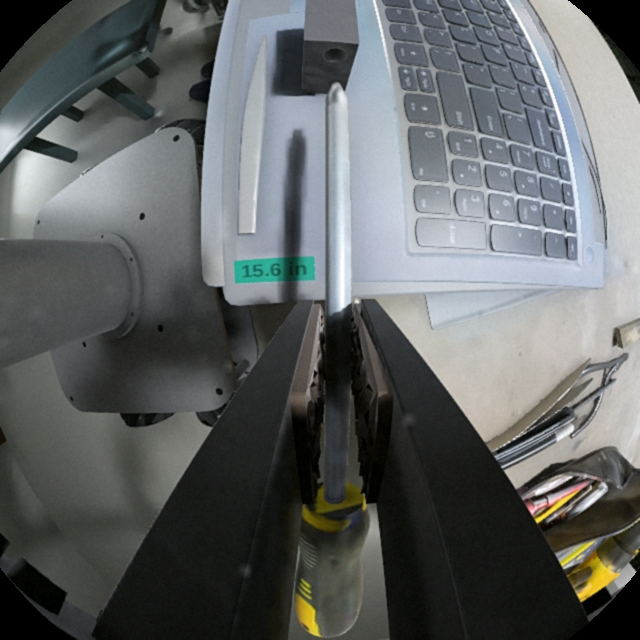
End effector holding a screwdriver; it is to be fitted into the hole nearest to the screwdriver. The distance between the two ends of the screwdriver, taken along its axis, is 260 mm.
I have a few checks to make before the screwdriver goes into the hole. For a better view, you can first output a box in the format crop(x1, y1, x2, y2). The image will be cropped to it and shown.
crop(220, 10, 390, 180)
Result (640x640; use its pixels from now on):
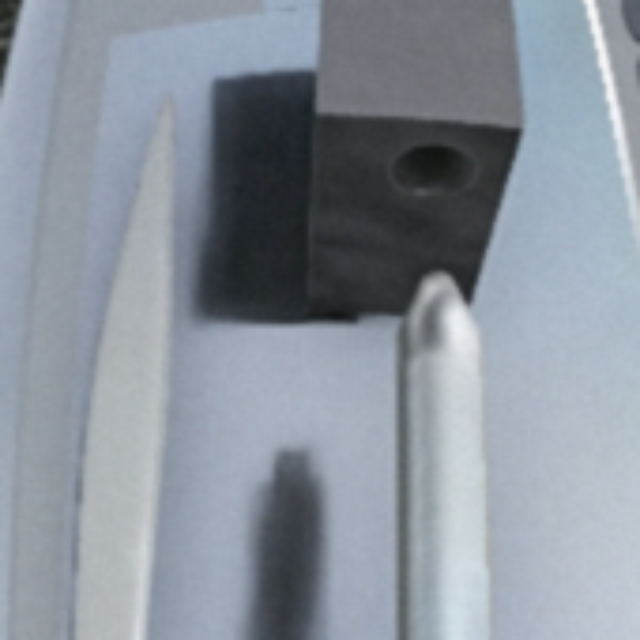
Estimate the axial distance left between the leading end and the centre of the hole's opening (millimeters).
19.6
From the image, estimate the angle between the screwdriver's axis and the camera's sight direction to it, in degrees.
46.4
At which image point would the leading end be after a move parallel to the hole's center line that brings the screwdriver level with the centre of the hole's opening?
(433, 143)
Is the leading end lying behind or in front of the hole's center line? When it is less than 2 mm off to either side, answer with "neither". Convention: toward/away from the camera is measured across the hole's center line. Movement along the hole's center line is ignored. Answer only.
In front
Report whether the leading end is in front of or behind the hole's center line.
In front
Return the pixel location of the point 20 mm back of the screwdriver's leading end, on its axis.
(441, 430)
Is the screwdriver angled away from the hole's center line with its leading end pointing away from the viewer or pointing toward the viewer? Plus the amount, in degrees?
5.1° away
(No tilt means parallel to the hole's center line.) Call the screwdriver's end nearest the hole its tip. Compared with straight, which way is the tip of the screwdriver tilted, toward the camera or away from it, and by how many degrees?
Away from the camera, 5.1°
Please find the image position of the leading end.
(437, 274)
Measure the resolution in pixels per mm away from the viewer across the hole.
5.8
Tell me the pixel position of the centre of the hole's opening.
(433, 171)
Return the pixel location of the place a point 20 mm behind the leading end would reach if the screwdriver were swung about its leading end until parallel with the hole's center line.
(440, 440)
